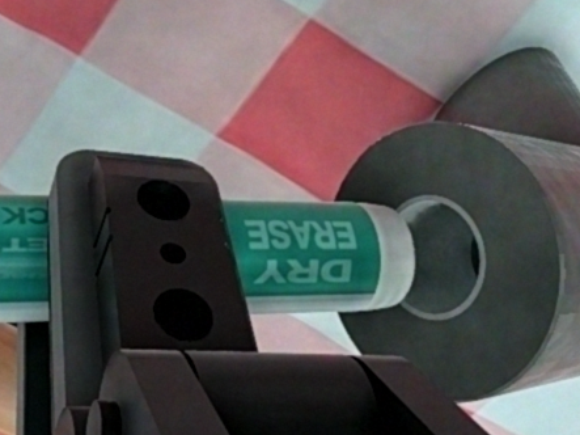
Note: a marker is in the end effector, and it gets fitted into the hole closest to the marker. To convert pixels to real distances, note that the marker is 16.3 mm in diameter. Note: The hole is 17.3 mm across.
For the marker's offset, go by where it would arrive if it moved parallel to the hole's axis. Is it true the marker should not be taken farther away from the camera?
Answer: Yes
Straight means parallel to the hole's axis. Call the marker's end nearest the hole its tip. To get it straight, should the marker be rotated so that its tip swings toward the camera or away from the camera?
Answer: Away from the camera
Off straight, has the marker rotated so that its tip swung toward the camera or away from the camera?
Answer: Toward the camera
